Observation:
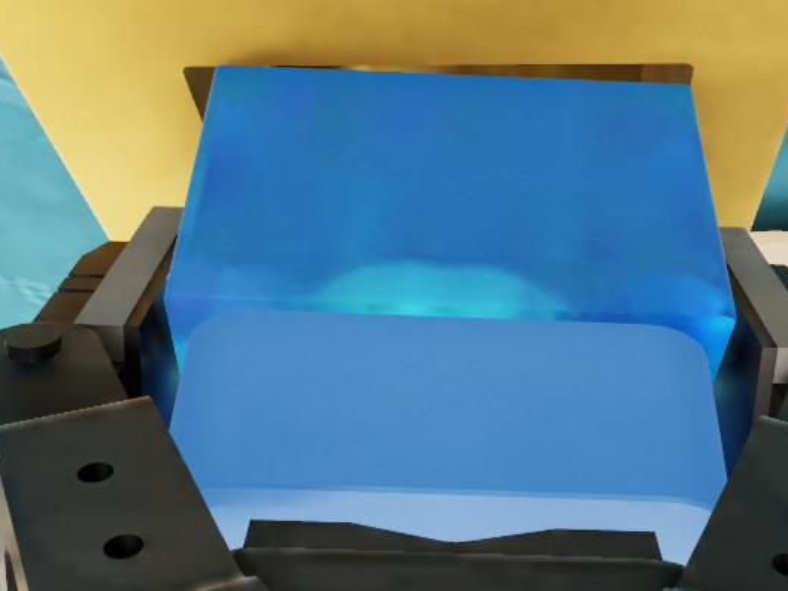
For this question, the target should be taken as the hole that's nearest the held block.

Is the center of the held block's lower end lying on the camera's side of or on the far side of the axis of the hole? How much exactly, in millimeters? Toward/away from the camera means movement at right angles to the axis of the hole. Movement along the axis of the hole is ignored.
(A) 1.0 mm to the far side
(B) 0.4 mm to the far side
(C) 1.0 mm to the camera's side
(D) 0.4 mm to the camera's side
C

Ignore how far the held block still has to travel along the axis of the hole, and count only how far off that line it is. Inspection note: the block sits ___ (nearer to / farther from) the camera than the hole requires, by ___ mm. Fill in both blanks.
Nearer to, 1.0 mm

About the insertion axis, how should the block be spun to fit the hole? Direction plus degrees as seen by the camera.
CCW 4.6°

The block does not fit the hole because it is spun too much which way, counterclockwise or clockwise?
clockwise

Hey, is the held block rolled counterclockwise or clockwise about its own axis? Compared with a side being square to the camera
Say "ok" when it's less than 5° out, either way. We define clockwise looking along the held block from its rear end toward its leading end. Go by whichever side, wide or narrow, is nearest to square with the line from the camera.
ok

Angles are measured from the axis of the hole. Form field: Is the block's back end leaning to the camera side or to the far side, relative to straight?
The back end leans 11.0° to the camera side.
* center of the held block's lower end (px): [446, 230]
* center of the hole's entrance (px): [447, 197]
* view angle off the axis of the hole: 59.4°
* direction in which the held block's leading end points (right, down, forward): [0.01, -0.72, 0.70]
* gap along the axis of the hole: 6.4 mm
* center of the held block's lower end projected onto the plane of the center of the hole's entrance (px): [447, 193]
